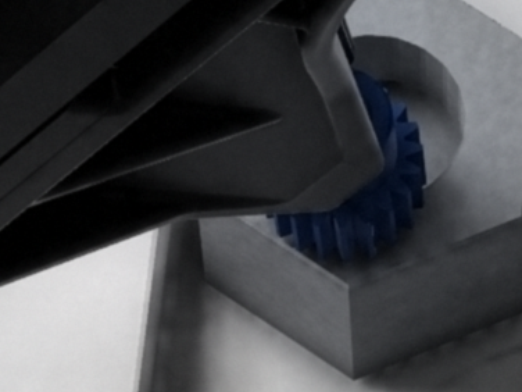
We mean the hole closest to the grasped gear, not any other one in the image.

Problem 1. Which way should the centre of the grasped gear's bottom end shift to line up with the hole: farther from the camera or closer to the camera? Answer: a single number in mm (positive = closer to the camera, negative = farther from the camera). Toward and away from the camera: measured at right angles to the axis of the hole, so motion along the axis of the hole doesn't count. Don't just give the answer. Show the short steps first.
Leading end at (343, 187), hole at (370, 118)
Gap along the axis ≈ 1.9 mm
Pushed straight in, it lands at (344, 194)
Its miss has a component of 74.1 px closer to the camera
Scale that way ≈ 6.6 px/mm
Offset = 74.1 / 6.6 = 11.2 mm
So: -11.2
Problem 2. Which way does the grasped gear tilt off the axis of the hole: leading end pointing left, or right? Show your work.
Leading end at (343, 187)
10 mm back along its center line: (339, 154)
If it were straight, that would be at (341, 153)
The difference has a component of 2.6 px left
At about 7.56 px/mm, that's 2.6 / 7.56 = 0.3 mm
Its tail end leans asin(0.3 / 10) = 2° that way, so its leading end points right
So: Right
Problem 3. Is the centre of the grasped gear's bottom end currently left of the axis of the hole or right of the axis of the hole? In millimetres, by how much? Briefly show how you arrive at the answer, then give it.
Leading end at (343, 187), hole at (370, 118)
Gap along the axis ≈ 1.9 mm
Pushed straight in, it lands at (344, 194)
Its miss has a component of 30.2 px left
Scale that way ≈ 7.44 px/mm
Offset = 30.2 / 7.44 = 4.1 mm
So: 4.1 mm left
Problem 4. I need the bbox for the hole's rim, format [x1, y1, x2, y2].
[275, 34, 465, 203]
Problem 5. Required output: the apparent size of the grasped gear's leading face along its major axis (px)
166
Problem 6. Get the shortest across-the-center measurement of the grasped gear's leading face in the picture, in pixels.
148
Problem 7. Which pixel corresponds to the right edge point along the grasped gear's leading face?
(426, 181)
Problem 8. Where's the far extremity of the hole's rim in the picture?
(365, 35)
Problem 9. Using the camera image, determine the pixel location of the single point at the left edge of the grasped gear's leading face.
(261, 193)
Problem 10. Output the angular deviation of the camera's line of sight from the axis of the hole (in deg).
28
